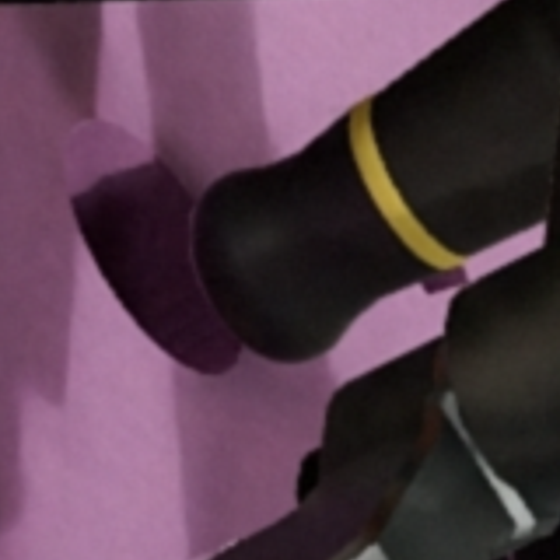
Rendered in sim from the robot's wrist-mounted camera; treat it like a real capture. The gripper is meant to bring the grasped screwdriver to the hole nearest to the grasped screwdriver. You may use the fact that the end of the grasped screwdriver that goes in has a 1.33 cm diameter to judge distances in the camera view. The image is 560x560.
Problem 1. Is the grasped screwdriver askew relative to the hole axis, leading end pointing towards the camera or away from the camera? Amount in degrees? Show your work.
Leading end at x=232, y=289
20 mm back along its center line: x=489, y=135
If it were straight, that would be at x=490, y=133
The difference has a component of 1.5 px towards the camera
At about 4.94 px/mm, that's 1.5 / 4.94 = 0.3 mm
Its back end leans asin(0.3 / 20) = 1° that way, so its leading end points away from the camera
Answer: away, 1°

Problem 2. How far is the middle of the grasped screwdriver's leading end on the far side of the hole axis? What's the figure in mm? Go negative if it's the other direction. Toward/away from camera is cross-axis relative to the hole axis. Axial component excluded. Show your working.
Leading end at x=232, y=289, hole at x=155, y=245
Gap along the axis ≈ 1.1 mm
Pushed straight in, it lands at x=218, y=297
Its miss has a component of 27.7 px away from the camera
Scale that way ≈ 6.35 px/mm
Offset = 27.7 / 6.35 = 4.4 mm
Answer: +4.4

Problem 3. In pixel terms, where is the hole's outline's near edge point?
x=102, y=275

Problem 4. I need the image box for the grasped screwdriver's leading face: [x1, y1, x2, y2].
[173, 204, 290, 375]

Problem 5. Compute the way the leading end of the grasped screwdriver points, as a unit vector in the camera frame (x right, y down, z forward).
[-0.82, 0.52, 0.23]

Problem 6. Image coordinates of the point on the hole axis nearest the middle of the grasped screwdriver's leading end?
x=169, y=236
